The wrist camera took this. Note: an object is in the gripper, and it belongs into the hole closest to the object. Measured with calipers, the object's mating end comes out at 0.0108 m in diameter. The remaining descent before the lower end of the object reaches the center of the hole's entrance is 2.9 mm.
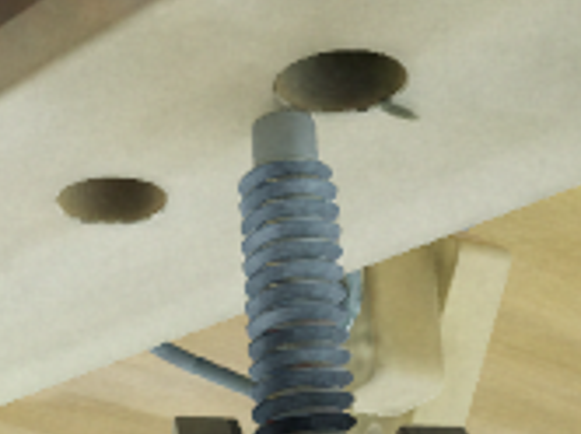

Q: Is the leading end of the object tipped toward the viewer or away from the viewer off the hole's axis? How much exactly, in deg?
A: 0.9° toward
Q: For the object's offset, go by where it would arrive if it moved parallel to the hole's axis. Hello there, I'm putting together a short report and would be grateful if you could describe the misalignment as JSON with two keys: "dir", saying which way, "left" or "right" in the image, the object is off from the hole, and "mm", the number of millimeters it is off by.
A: {"dir": "left", "mm": 6.7}
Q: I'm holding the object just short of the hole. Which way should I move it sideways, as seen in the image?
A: Right.
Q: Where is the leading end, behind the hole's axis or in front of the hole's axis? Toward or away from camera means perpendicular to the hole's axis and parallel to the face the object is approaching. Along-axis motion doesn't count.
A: Behind
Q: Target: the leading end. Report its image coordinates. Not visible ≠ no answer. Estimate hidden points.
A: x=283, y=122
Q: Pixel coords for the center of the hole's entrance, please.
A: x=341, y=83
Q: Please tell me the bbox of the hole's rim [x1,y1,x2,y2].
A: [276, 50, 406, 114]
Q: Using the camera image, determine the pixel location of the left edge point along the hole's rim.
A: x=275, y=88
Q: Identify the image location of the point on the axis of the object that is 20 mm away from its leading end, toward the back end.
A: x=294, y=286
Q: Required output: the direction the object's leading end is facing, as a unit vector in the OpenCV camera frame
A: [-0.01, -0.93, 0.37]
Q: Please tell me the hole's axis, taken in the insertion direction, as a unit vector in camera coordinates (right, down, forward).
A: [0.01, -0.92, 0.38]
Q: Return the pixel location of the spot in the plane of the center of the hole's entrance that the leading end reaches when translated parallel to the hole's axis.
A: x=281, y=100
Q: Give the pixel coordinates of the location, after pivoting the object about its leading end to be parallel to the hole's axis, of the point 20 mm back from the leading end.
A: x=291, y=285
